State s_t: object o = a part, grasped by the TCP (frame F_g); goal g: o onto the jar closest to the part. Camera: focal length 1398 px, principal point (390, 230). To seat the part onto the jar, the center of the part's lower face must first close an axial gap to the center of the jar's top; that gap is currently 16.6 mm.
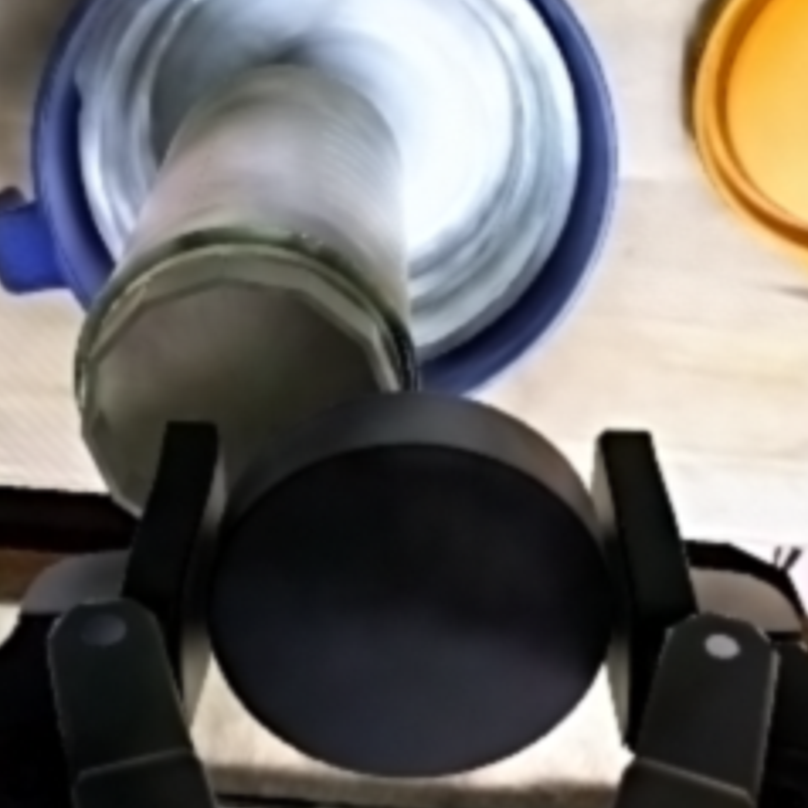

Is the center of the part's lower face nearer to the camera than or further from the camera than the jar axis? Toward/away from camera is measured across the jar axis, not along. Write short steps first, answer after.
Leading end at (409, 561), jar at (239, 423)
Gap along the axis ≈ 16.6 mm
Pushed straight on, it lands at (407, 491)
Its miss has a component of 56.4 px further from the camera
Scale that way ≈ 6.26 px/mm
Offset = 56.4 / 6.26 = 9.0 mm
Answer: further

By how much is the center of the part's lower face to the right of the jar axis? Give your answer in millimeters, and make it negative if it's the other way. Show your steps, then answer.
Leading end at (409, 561), jar at (239, 423)
Gap along the axis ≈ 16.6 mm
Pushed straight on, it lands at (407, 491)
Its miss has a component of 171.9 px to the right
Scale that way ≈ 7.21 px/mm
Offset = 171.9 / 7.21 = 23.8 mm
Answer: +23.8
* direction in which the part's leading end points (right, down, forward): [0.01, -0.37, 0.93]
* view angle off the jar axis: 30 degrees
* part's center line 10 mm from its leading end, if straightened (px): (410, 609)
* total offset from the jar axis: 25.5 mm
